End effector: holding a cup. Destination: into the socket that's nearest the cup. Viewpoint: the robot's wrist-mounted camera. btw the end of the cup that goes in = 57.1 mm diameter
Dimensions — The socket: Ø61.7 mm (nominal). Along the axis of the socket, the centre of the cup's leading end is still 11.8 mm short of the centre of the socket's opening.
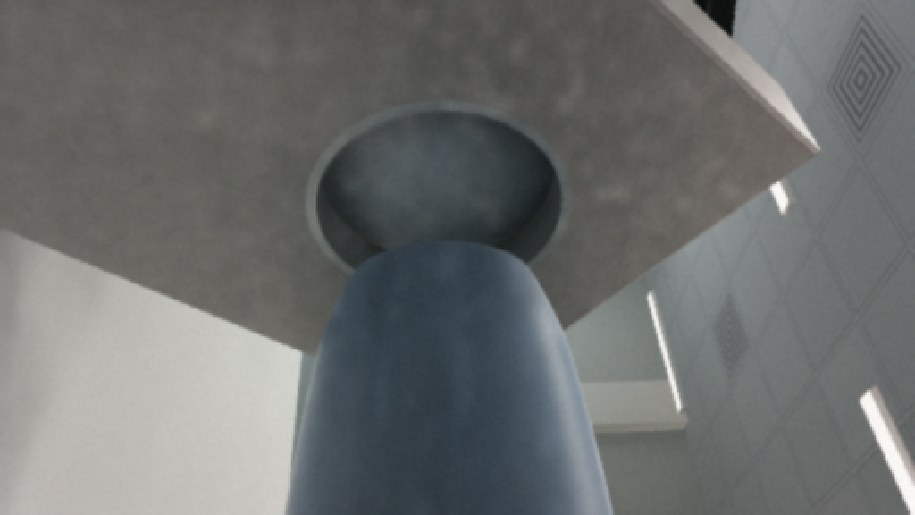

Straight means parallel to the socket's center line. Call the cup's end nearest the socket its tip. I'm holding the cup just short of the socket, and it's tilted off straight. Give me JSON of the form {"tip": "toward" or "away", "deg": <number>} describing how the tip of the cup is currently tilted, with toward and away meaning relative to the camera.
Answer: {"tip": "toward", "deg": 15}
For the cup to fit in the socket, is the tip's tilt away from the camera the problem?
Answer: No
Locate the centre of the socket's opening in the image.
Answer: (439, 212)
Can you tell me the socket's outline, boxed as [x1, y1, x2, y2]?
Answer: [316, 110, 561, 292]
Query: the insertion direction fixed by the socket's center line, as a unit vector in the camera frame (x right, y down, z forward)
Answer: [-0.05, -0.72, 0.69]
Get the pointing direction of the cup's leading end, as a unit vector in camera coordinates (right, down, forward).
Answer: [-0.04, -0.88, 0.48]
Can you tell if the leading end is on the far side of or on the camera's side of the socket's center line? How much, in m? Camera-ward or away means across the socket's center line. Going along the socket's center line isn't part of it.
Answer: 0.0142 m to the far side
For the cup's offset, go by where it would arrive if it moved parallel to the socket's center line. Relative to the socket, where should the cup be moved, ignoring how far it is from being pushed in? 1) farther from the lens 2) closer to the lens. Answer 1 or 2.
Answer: 2
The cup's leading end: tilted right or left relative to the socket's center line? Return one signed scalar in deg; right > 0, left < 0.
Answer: +1
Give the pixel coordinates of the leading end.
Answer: (441, 285)
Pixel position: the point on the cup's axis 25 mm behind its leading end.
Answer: (444, 378)
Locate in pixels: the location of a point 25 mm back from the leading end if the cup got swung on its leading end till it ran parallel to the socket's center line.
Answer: (444, 365)
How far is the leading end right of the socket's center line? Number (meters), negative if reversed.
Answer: -0.0005
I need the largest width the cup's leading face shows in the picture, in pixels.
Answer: 186
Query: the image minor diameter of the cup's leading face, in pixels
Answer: 84
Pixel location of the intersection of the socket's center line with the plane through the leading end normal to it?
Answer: (441, 245)
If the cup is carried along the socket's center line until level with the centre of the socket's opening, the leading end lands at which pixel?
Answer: (439, 252)
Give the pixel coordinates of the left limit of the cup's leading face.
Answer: (347, 288)
